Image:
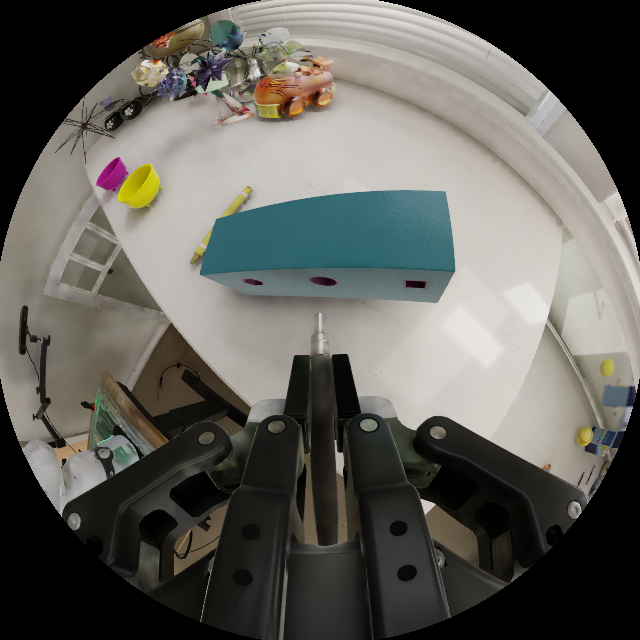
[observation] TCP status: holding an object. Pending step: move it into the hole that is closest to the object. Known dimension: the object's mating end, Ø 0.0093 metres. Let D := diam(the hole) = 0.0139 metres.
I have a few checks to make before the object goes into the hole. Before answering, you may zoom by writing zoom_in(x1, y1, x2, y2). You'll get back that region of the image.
zoom_in(240, 260, 390, 410)
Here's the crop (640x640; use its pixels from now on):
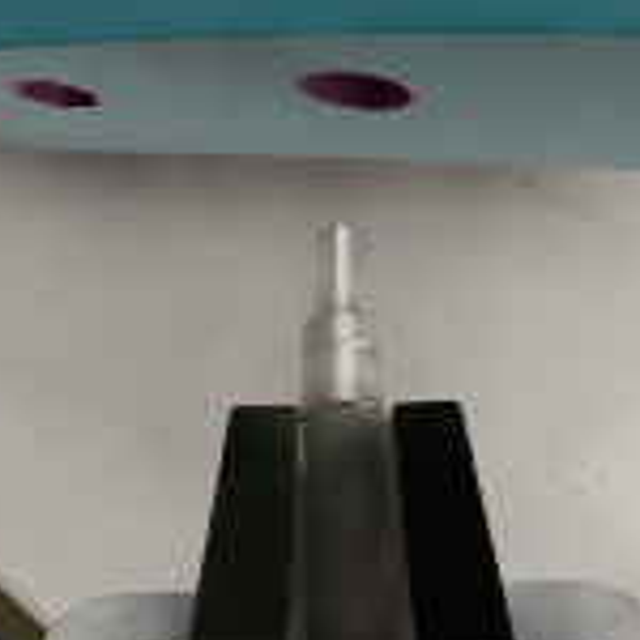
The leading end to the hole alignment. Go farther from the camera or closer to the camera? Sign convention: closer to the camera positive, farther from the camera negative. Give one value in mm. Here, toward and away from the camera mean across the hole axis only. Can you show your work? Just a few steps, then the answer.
Leading end at (338, 235), hole at (356, 91)
Gap along the axis ≈ 17.9 mm
Pushed straight in, it lands at (357, 92)
Its miss has a component of 0.2 px farther from the camera
Scale that way ≈ 2.47 px/mm
Offset = 0.2 / 2.47 = 0.1 mm
=> 0.1
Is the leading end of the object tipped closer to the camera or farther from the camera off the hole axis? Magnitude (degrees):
farther, 18°
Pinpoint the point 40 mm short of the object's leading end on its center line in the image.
(349, 579)
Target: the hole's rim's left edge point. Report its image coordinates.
(300, 84)
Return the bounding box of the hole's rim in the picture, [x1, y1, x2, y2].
[301, 72, 412, 109]
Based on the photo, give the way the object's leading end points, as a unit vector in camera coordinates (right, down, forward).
[-0.03, -0.90, 0.43]
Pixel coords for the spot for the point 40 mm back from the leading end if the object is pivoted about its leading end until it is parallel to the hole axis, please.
(294, 571)
